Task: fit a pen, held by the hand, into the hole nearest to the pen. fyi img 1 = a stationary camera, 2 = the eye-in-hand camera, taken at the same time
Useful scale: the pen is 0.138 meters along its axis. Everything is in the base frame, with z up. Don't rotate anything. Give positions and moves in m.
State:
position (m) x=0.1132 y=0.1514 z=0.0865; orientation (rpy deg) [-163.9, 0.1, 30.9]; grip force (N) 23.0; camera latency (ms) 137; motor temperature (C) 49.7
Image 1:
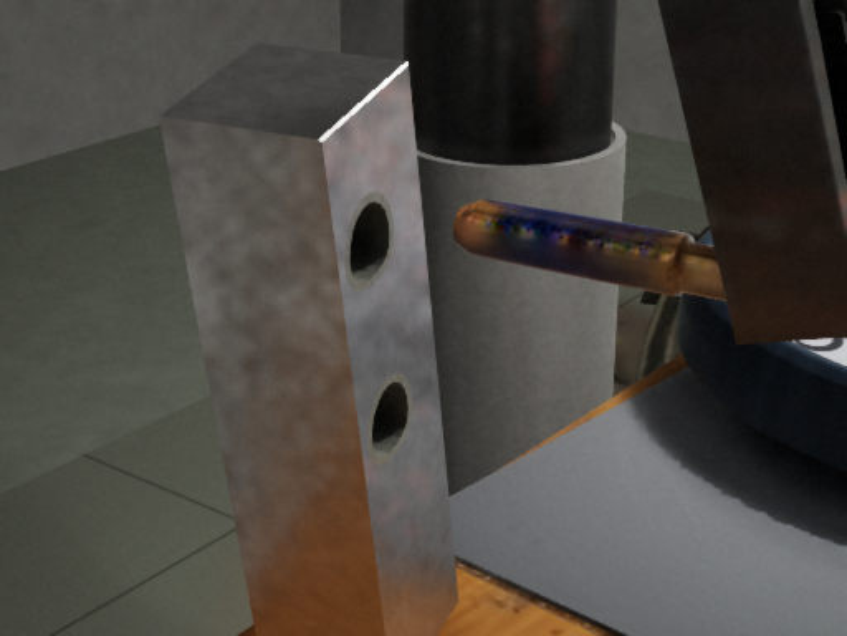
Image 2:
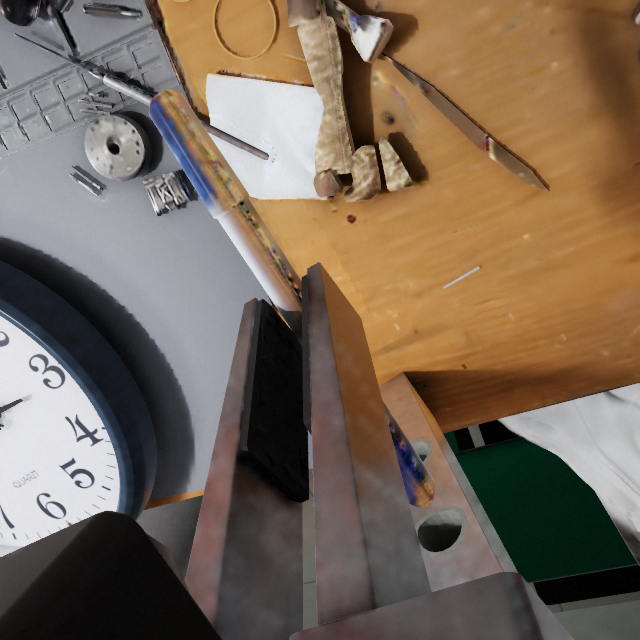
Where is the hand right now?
x=0.1132 y=0.1514 z=0.0865
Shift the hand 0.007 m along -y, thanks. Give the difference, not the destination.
x=0.0000 y=-0.0070 z=0.0000
